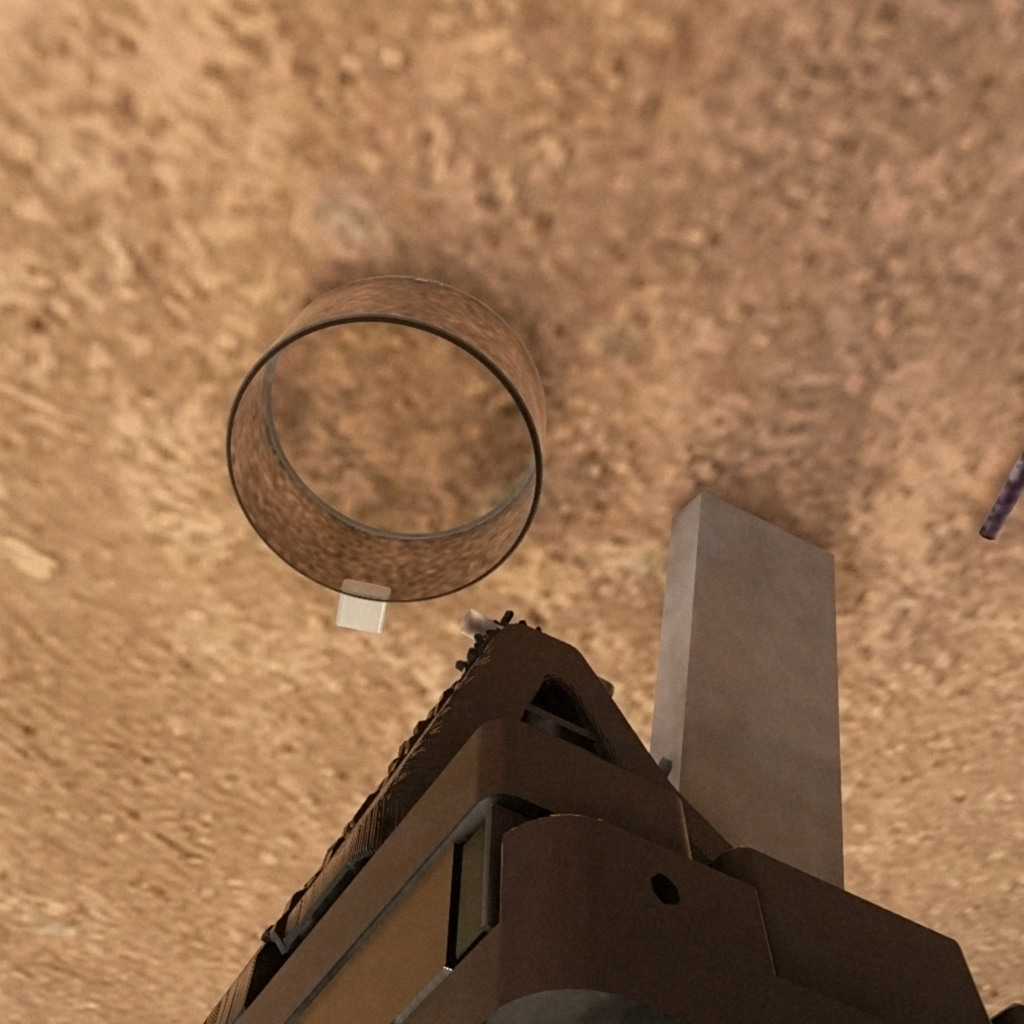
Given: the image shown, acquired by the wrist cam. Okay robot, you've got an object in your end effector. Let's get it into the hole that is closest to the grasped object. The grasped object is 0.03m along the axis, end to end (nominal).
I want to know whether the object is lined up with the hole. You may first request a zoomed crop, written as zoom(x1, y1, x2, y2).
zoom(570, 650, 760, 840)
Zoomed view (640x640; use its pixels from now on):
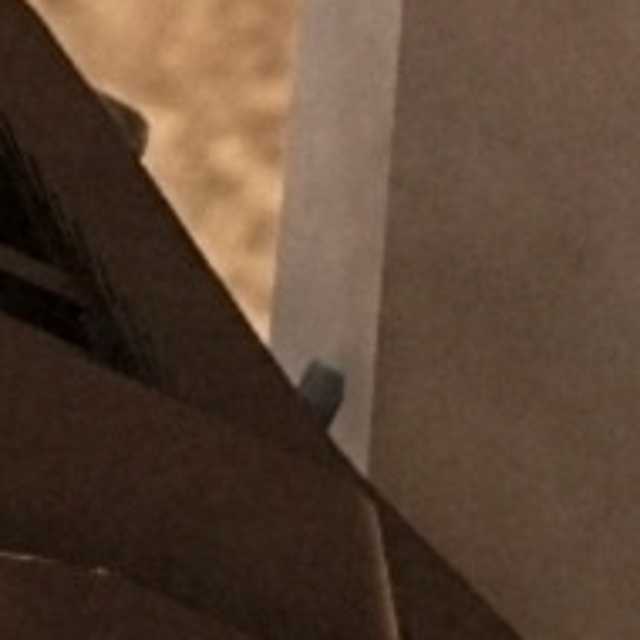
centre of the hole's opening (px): [317, 398]
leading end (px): [129, 152]
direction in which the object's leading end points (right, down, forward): [0.85, 0.48, 0.23]
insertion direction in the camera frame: [0.88, 0.40, 0.26]
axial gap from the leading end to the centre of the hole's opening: 15 mm
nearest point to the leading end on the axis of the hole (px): [83, 305]

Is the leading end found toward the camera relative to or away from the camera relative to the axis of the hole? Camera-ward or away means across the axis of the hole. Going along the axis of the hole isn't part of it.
away

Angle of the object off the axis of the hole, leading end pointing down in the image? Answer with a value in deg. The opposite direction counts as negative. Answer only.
5

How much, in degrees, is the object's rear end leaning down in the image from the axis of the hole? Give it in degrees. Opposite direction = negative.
-5
